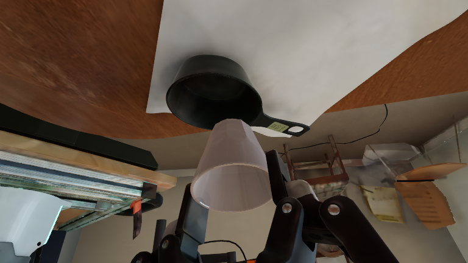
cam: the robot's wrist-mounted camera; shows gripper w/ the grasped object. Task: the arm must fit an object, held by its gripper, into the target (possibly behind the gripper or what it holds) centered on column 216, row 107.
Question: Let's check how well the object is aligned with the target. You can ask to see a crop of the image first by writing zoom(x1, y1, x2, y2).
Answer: zoom(100, 10, 340, 250)
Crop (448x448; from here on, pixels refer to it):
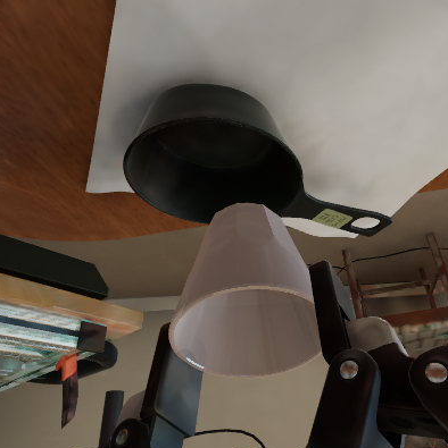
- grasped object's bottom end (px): (245, 230)
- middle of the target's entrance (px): (216, 181)
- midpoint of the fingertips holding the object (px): (251, 299)
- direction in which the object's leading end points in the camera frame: [-0.05, -0.66, 0.75]
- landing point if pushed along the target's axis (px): (242, 179)

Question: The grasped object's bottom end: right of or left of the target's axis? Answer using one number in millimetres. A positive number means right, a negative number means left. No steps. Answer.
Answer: +13.4

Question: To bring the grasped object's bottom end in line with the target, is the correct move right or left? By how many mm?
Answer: left, 13.4 mm

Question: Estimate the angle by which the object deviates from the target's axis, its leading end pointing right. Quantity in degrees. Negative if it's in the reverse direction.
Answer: +0.3

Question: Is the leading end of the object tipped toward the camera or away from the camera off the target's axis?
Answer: away

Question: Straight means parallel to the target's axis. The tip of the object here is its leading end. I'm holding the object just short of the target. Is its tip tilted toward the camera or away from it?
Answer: Away from the camera.

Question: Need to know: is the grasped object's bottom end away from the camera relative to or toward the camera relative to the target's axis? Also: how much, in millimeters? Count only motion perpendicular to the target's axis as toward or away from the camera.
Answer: toward, 1.4 mm
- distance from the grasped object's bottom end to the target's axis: 13.4 mm
